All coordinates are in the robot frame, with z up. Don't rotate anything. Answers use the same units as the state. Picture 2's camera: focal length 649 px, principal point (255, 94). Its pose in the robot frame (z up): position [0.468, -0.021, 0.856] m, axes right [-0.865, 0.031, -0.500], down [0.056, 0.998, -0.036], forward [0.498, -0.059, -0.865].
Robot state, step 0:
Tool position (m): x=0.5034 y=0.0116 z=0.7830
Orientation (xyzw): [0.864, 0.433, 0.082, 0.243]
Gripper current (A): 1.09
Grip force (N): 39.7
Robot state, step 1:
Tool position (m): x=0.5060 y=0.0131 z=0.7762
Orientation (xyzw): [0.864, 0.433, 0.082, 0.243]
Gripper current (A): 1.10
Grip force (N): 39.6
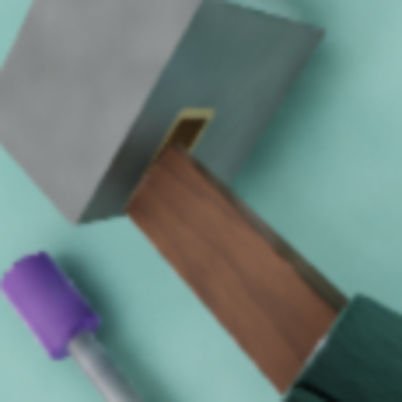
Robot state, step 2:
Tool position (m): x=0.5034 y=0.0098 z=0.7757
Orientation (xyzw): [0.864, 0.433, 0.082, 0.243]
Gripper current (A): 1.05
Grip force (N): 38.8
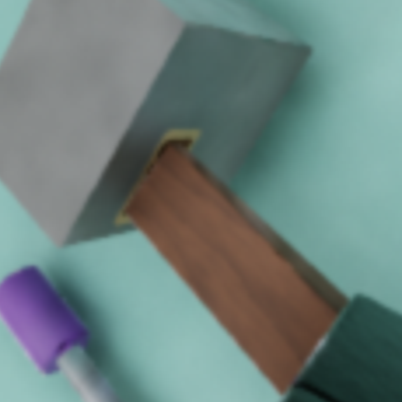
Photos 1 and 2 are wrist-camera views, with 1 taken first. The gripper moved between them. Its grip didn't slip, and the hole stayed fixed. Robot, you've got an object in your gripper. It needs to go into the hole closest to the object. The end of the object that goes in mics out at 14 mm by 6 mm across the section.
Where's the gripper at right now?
x=0.5034 y=0.0098 z=0.7757
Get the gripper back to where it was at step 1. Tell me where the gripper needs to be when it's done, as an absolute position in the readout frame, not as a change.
x=0.5060 y=0.0131 z=0.7762
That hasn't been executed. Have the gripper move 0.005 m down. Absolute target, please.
x=0.5034 y=0.0098 z=0.7707
